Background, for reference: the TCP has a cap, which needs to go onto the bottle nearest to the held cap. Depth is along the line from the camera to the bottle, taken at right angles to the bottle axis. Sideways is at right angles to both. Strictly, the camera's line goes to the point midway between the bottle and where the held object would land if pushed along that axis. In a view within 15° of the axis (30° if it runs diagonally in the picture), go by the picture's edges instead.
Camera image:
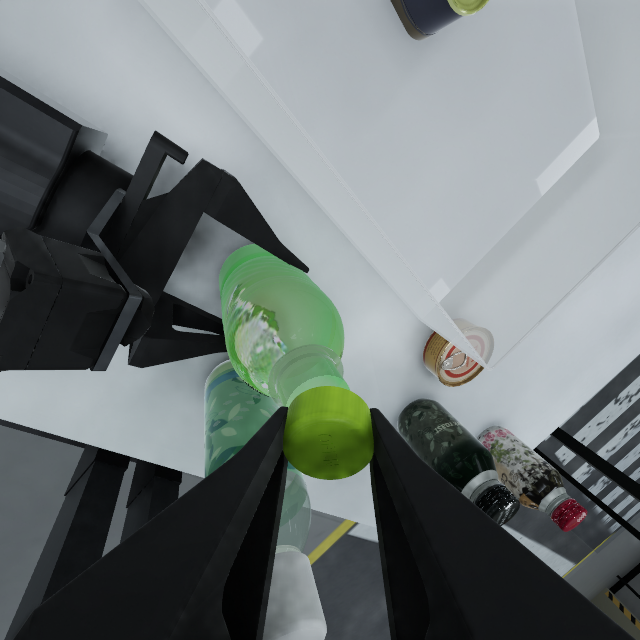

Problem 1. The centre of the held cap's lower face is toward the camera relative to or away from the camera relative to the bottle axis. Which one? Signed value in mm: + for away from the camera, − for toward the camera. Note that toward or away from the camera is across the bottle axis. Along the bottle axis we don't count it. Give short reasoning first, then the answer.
Leading end at [328, 419], bottle at [319, 404]
Gap along the axis ≈ 6.0 mm
Pushed straight on, it lands at [323, 408]
Its miss has a component of 5.4 px away from the camera
Scale that way ≈ 1.93 px/mm
Offset = 5.4 / 1.93 = 2.8 mm
Final answer: 2.8
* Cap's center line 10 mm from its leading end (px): [328, 442]
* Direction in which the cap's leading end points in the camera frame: [0.05, -0.44, 0.89]
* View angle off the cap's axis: 45°
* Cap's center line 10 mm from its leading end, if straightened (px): [339, 440]
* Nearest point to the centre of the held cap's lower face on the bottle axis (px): [325, 415]
